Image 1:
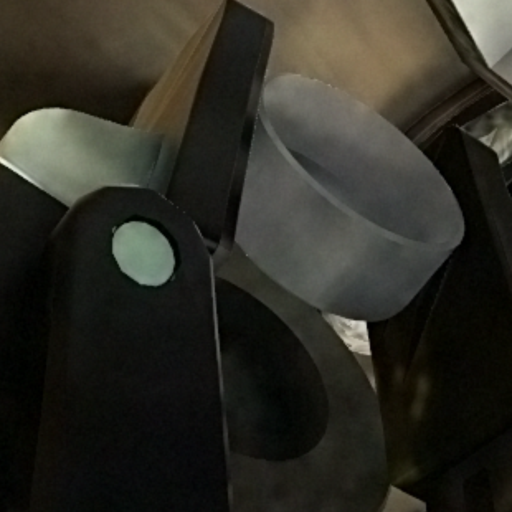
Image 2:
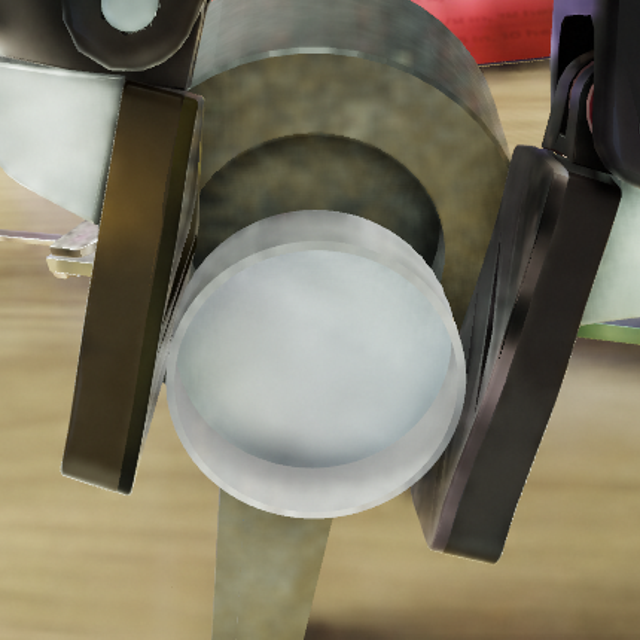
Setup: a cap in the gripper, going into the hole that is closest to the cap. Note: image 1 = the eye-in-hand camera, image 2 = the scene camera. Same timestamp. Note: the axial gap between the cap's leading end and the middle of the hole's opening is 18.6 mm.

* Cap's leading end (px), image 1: (306, 225)
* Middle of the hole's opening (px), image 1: (225, 351)
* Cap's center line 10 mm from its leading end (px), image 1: (354, 162)
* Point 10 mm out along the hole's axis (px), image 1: (268, 285)
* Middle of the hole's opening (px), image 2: (313, 256)
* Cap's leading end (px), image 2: (313, 339)
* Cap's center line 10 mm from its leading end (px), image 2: (316, 378)
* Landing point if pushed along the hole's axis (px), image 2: (312, 258)
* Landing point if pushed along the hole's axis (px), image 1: (226, 350)
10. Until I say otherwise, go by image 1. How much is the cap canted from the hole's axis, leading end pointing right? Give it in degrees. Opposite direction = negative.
-4
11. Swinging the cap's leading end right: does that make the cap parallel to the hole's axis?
Yes
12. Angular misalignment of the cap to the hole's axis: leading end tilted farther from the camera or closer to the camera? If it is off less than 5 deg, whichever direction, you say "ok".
Farther
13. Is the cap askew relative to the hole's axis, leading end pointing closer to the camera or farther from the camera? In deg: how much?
6 deg farther
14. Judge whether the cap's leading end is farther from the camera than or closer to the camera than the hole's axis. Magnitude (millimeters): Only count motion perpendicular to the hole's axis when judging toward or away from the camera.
0.3 mm farther
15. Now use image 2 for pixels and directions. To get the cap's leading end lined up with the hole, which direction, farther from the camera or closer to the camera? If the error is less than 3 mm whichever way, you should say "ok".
ok
